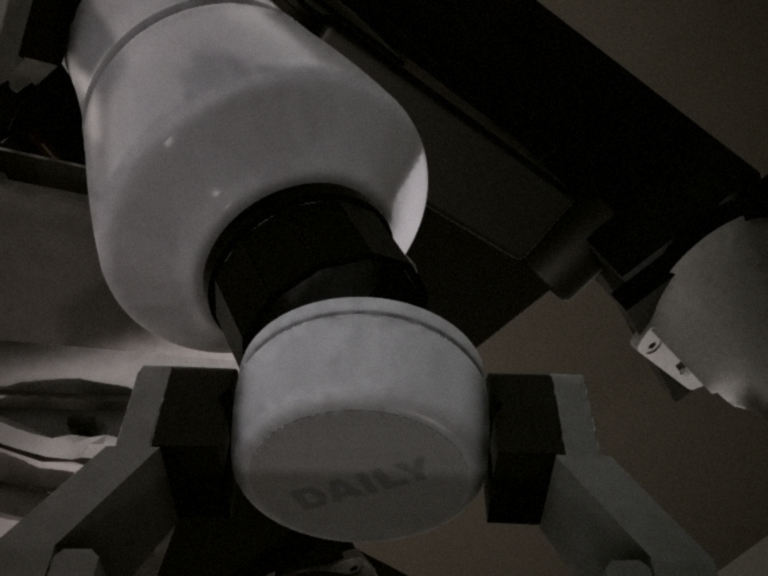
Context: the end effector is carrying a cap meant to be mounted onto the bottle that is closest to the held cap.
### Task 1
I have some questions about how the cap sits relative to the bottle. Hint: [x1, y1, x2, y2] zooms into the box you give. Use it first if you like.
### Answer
[180, 210, 540, 570]
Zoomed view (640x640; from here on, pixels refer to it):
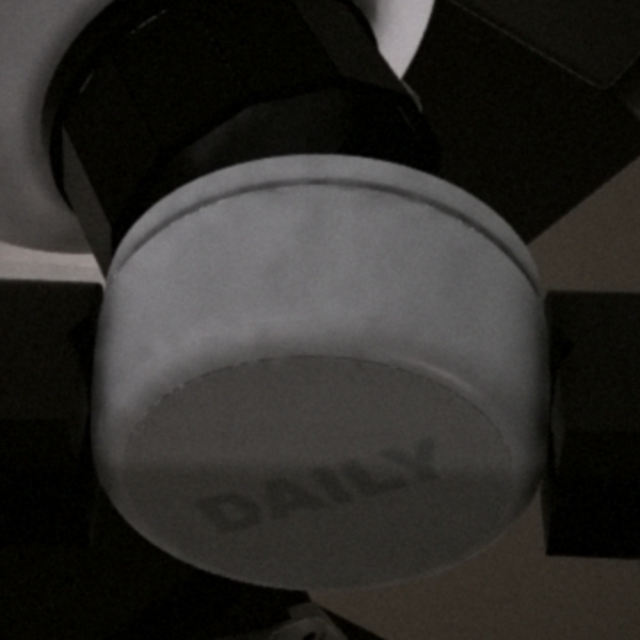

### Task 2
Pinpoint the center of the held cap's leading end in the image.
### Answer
(325, 309)

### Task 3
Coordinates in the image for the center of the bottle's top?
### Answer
(281, 220)

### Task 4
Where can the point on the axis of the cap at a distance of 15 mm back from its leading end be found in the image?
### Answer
(319, 443)

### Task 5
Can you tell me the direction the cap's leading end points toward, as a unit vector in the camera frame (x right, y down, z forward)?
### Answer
[0.01, -0.68, 0.74]

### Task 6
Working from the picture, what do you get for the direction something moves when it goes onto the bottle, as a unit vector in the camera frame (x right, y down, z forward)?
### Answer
[-0.42, -0.63, 0.65]

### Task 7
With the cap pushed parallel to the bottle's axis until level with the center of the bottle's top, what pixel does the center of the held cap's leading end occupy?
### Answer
(283, 237)

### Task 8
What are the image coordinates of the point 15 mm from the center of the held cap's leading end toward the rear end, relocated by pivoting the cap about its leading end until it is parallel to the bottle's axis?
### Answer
(395, 432)

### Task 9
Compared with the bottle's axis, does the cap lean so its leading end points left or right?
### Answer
right

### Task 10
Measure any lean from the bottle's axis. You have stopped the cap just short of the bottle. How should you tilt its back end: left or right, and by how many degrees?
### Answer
Right, 24°

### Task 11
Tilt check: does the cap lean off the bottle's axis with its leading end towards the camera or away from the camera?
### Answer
away

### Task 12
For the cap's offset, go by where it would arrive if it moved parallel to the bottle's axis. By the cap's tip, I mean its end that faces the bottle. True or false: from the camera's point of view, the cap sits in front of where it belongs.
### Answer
False

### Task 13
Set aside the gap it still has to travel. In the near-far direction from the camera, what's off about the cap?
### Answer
It's too far from the camera.

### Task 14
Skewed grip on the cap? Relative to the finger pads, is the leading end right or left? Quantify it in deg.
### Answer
0 degrees
